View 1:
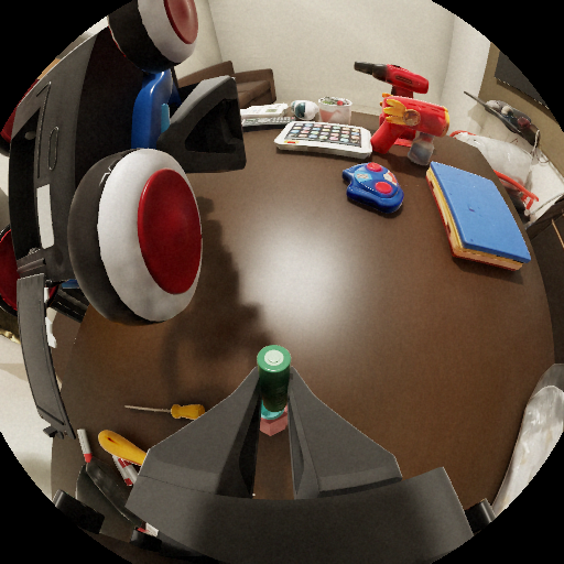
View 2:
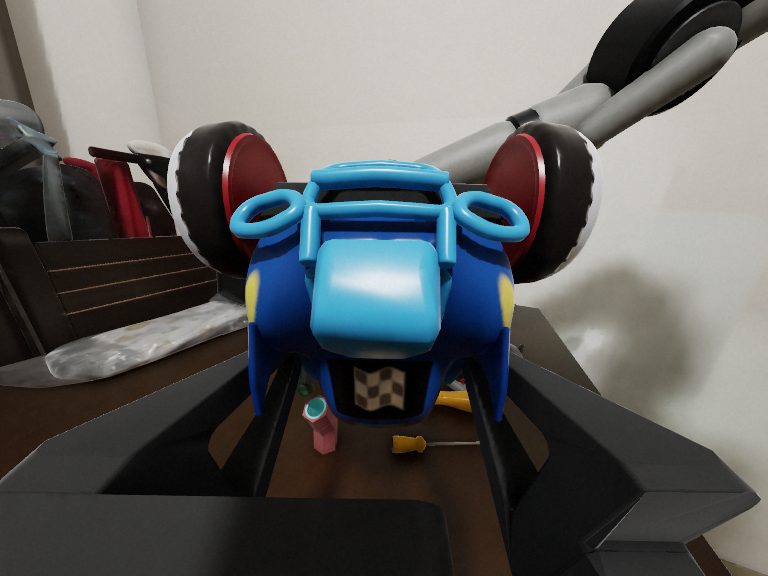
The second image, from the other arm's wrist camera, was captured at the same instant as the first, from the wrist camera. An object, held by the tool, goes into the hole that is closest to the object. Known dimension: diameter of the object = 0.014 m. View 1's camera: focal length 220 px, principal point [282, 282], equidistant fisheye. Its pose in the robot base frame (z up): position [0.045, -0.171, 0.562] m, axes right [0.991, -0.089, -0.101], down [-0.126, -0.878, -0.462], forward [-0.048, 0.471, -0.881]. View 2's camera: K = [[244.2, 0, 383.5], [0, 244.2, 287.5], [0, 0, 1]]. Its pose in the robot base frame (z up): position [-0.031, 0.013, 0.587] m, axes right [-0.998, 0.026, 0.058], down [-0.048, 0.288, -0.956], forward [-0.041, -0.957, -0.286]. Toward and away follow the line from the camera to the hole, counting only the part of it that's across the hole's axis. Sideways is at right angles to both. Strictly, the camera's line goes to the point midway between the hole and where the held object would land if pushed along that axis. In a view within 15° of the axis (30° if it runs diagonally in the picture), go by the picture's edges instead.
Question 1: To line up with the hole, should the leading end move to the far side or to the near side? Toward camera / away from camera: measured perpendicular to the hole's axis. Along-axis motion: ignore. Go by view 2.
Near side
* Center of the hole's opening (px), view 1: [270, 406]
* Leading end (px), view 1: [275, 401]
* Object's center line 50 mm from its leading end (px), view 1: [273, 356]
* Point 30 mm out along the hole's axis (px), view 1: [269, 388]
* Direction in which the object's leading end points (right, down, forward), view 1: [-0.02, 0.80, 0.60]
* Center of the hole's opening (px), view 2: [315, 407]
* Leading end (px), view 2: [306, 389]
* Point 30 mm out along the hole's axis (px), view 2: [306, 393]
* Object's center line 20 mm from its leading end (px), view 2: [299, 379]
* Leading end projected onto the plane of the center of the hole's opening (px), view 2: [313, 401]
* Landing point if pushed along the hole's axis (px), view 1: [274, 414]
